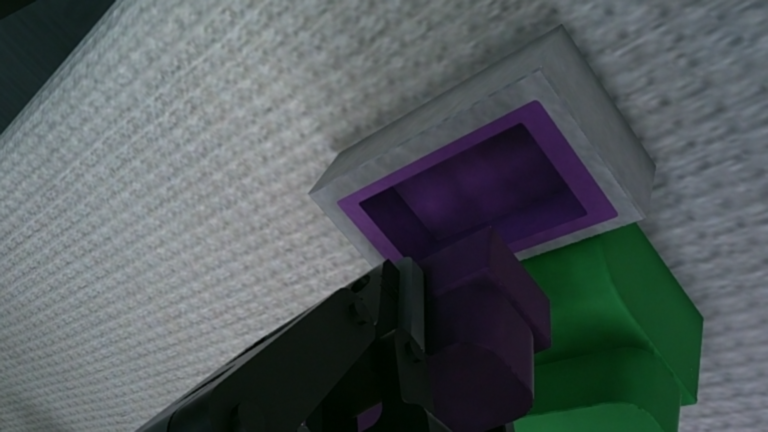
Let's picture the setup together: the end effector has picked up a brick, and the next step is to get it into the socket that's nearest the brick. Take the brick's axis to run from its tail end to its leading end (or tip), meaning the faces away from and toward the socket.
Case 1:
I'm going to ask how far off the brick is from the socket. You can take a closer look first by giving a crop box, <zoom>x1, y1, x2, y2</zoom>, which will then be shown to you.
<zoom>310, 0, 740, 430</zoom>
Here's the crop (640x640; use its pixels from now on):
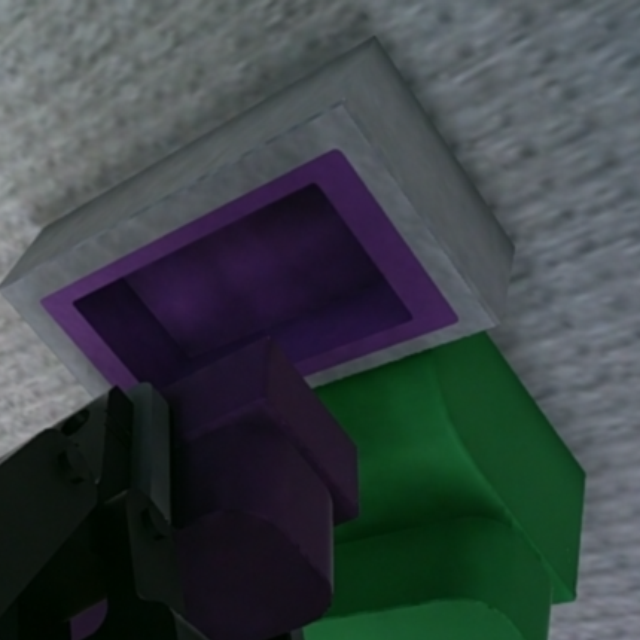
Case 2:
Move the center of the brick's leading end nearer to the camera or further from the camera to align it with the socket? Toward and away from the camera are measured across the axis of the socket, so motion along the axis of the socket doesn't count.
Nearer
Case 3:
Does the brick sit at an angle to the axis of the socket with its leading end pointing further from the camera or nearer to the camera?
Further
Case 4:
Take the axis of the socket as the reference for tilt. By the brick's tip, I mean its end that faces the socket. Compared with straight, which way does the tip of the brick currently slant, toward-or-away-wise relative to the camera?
Away from the camera
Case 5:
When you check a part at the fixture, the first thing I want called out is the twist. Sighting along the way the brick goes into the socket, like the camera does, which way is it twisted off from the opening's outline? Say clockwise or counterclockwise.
clockwise
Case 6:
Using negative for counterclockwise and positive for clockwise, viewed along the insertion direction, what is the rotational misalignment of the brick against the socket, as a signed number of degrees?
+2°
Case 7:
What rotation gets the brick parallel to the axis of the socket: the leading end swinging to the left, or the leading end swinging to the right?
Right
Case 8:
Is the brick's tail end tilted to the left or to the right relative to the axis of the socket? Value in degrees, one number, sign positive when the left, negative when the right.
-10
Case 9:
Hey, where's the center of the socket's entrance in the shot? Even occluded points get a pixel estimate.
(229, 310)
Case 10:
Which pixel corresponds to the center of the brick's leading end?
(177, 458)
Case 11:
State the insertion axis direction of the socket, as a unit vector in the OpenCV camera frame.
[0.38, -0.61, 0.70]
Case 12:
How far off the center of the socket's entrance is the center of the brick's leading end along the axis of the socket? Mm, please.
29 mm
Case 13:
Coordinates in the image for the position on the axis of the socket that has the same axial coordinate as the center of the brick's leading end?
(184, 402)
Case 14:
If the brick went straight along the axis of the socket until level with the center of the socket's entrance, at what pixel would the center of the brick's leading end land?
(221, 365)
